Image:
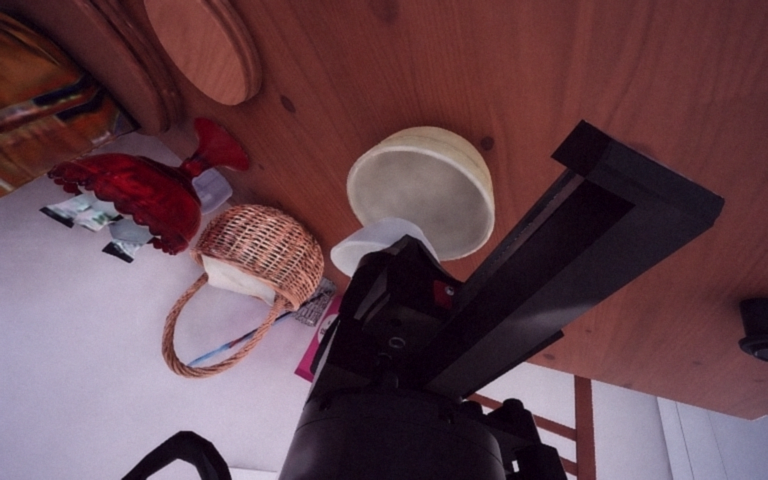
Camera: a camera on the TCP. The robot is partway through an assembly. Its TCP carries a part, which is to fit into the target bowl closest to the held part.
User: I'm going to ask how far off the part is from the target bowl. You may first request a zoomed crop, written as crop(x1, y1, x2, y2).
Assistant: crop(320, 70, 610, 360)
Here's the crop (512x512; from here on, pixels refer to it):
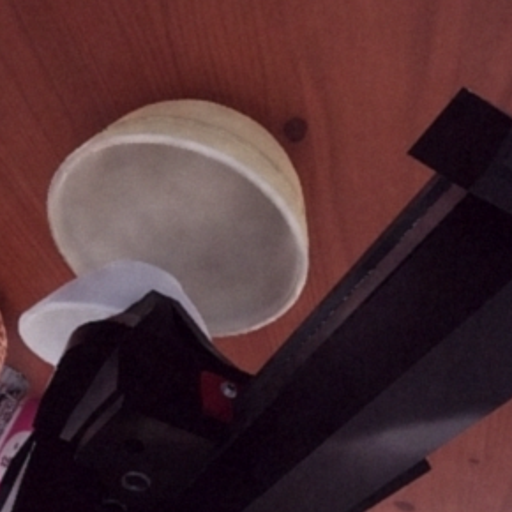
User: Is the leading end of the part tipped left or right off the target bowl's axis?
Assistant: left
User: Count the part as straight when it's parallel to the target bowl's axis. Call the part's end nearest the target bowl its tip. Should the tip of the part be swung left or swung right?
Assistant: It should be swung right.
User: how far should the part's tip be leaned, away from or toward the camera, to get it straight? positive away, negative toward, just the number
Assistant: +4°
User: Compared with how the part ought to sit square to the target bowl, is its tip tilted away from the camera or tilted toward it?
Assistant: Toward it
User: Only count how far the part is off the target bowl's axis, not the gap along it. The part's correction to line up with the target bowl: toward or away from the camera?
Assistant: Toward
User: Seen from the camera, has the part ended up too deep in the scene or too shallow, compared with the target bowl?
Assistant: Too deep
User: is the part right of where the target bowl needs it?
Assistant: no
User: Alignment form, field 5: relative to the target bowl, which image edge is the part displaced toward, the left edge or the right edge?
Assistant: Left edge
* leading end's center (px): (140, 286)
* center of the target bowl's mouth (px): (164, 256)
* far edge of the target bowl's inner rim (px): (134, 315)
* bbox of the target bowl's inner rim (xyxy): [53, 142, 298, 333]
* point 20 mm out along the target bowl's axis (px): (148, 289)
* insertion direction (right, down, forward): [0.39, -0.75, 0.54]
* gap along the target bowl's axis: 9 mm
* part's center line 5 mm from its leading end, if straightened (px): (136, 294)
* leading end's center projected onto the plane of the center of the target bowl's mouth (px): (147, 272)
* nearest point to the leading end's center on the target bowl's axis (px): (157, 271)
